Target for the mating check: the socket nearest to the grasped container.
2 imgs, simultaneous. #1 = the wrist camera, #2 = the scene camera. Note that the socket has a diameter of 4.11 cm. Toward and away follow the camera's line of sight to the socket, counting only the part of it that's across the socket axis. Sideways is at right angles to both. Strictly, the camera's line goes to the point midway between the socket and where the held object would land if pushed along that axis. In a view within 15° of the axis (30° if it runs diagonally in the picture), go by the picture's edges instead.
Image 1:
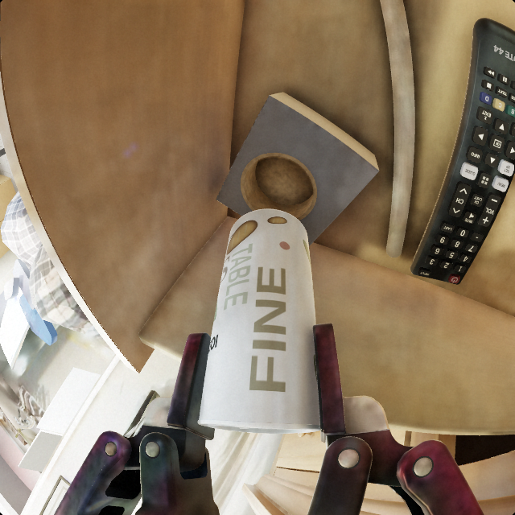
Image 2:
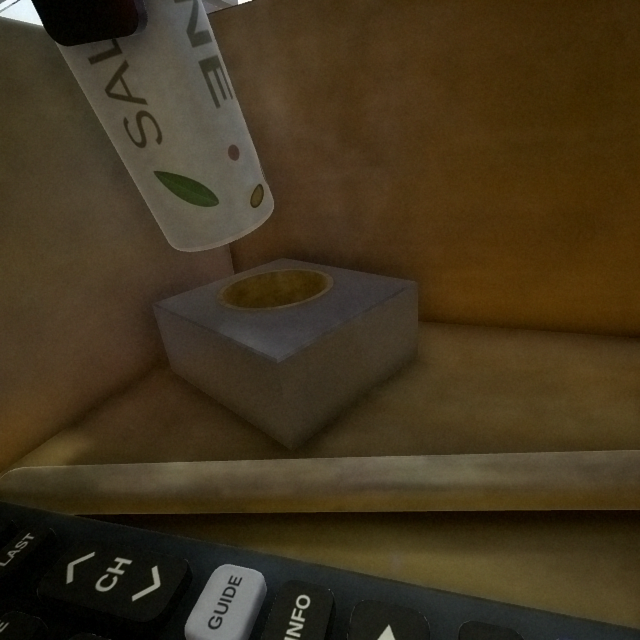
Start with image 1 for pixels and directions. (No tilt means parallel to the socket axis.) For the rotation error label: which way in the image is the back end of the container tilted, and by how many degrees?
Right, 16°
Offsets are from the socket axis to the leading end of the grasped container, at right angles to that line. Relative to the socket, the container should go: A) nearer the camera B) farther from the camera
A
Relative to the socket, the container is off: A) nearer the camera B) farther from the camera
B
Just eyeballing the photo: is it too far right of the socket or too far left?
It's too far right.
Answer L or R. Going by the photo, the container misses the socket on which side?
R
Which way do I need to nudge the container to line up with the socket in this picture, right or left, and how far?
Left, 8 mm
